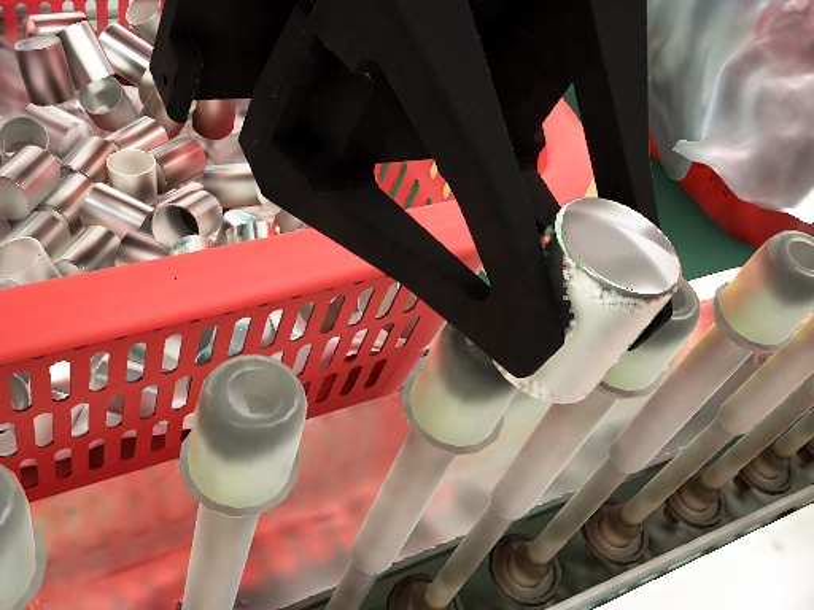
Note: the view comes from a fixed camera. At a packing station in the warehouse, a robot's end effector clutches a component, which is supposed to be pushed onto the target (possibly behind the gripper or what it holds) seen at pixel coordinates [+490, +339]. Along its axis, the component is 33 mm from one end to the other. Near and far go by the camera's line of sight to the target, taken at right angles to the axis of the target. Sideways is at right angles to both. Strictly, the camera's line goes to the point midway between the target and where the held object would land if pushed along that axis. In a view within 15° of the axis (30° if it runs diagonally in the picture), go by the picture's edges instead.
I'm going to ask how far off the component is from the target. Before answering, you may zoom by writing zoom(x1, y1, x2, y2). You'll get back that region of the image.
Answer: zoom(430, 220, 690, 480)
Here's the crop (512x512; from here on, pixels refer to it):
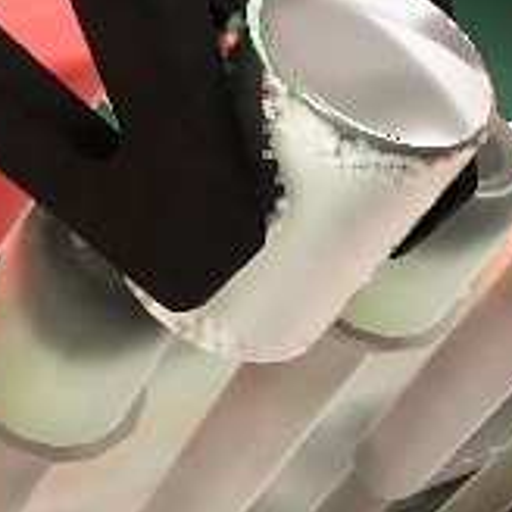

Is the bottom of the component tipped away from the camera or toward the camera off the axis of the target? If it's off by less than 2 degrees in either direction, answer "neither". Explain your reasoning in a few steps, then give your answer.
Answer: If it were straight, the component would be seen about 43° from end-on
It's seen about 48° from end-on
Its upper end leans 48 - 43 = 5° away from the camera, so its bottom points toward the camera
Answer: Toward

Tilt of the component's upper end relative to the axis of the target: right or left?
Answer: Right
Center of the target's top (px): [120, 236]
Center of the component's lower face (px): [222, 260]
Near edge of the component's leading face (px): [182, 338]
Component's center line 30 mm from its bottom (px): [365, 63]
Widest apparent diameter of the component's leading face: 250 px
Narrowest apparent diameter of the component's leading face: 164 px
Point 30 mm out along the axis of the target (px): [220, 44]
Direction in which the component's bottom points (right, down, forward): [-0.34, 0.64, 0.69]
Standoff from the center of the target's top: 4.0 mm
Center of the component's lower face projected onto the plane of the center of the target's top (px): [208, 282]
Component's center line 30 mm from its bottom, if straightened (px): [338, 67]
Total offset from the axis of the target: 10.5 mm
